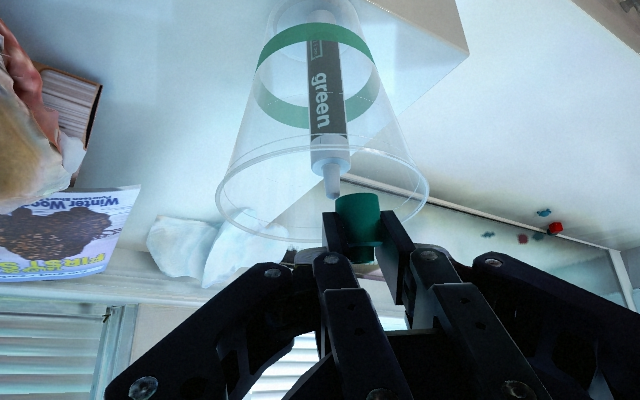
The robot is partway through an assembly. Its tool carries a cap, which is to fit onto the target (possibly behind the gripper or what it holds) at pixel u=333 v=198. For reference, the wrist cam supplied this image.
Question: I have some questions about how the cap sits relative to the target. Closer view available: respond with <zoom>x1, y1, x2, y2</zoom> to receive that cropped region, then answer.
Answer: <zoom>310, 170, 410, 270</zoom>
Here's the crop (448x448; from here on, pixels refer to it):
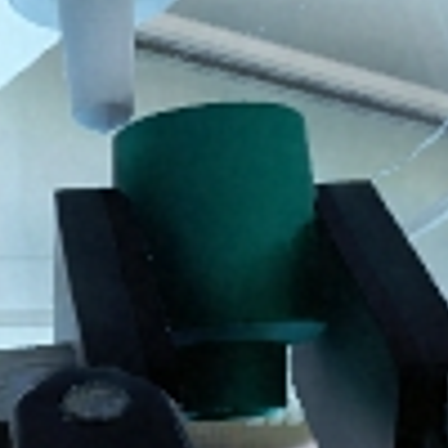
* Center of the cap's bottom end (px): (207,125)
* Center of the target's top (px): (103,129)
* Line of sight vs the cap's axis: 74.2 deg
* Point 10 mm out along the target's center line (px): (109,224)
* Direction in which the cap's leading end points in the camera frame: [-0.05, -0.96, 0.27]
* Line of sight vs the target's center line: 63.5 deg
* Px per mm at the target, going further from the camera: 4.7
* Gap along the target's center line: 1.5 mm
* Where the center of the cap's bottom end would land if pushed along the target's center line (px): (205,111)
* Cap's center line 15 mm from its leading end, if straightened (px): (221,273)
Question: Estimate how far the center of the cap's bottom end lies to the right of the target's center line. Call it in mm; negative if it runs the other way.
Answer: 9.8
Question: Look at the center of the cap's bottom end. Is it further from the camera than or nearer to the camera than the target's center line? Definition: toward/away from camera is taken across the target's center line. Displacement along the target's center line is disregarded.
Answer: Nearer
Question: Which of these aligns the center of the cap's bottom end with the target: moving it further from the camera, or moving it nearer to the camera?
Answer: Further
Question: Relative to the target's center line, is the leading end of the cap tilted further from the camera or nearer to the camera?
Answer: Nearer
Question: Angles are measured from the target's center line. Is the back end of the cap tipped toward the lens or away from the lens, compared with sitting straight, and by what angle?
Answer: Away from the lens, 10.6°
